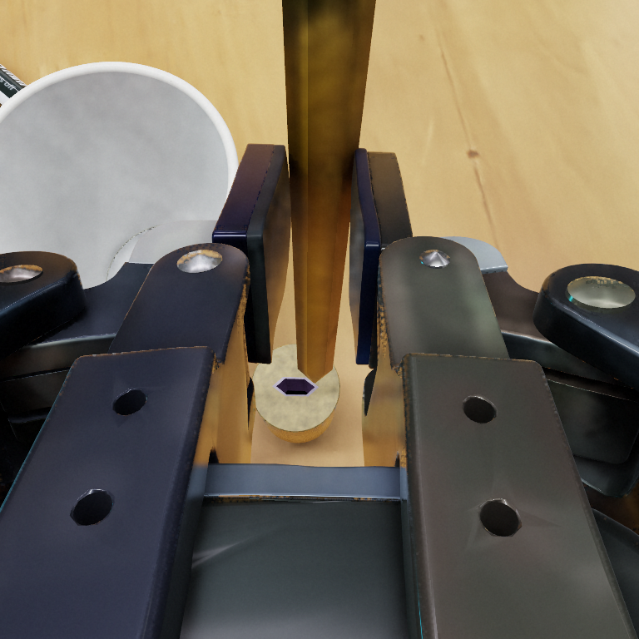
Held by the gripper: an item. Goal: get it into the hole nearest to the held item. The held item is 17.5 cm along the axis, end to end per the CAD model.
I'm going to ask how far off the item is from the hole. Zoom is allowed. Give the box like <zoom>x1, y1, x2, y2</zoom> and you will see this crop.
<zoom>260, 300, 390, 430</zoom>
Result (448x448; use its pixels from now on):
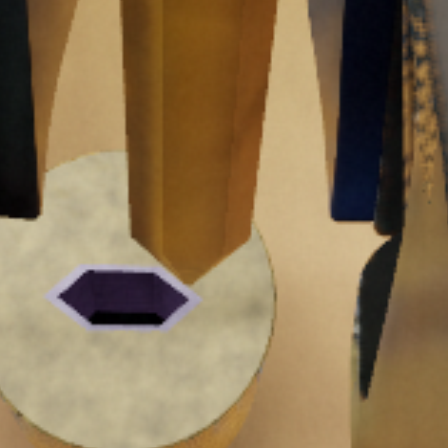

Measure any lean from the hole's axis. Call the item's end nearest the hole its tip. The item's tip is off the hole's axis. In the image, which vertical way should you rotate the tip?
Up

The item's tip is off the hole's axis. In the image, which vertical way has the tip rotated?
Down

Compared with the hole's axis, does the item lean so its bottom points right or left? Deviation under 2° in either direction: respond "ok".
ok

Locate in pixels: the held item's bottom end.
(188, 284)

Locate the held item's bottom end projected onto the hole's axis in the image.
(121, 281)

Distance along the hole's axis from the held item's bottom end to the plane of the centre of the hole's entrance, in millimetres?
Unclear from nearly end-on: roughly 0 to 20 mm. A side view would help.

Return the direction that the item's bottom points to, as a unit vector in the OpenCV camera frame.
[-0.02, 0.41, 0.91]

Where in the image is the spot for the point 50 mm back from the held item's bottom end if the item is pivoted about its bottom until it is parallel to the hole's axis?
(193, 181)

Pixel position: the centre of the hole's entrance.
(123, 298)

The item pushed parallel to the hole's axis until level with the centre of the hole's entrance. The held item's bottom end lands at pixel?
(187, 301)
